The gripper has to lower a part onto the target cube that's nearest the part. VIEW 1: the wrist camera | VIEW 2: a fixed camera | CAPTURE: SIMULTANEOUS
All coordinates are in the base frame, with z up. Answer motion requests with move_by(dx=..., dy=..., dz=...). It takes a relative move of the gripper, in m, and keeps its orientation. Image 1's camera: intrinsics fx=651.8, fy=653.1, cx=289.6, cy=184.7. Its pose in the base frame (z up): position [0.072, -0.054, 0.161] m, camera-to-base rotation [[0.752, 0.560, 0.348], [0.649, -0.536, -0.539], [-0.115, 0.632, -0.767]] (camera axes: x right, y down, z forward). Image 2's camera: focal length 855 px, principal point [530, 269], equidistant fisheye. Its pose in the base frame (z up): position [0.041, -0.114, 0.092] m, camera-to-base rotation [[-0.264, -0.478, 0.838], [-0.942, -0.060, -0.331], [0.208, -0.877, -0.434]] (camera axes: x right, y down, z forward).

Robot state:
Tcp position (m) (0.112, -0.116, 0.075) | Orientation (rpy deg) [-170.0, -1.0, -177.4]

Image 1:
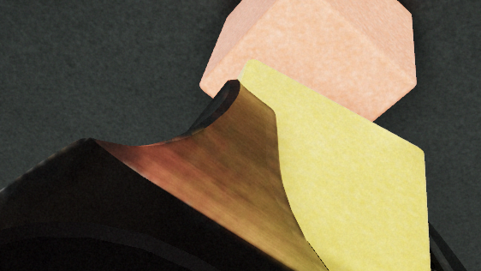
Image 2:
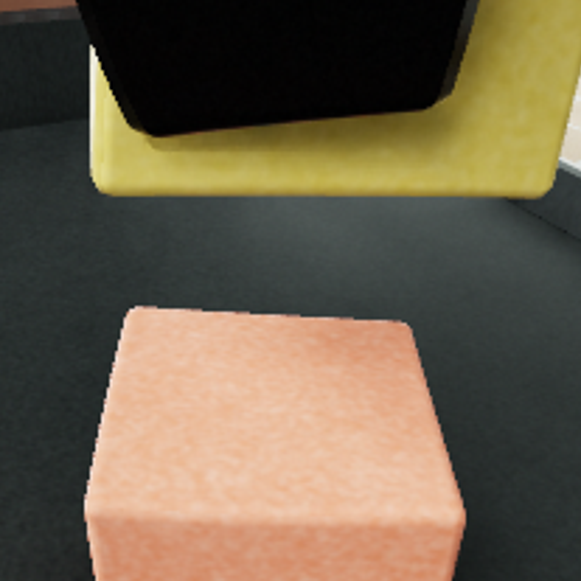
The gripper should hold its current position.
move_by(dx=0.000, dy=0.000, dz=0.000)
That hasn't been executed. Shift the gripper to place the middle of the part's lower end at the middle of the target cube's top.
move_by(dx=0.000, dy=-0.001, dz=-0.029)
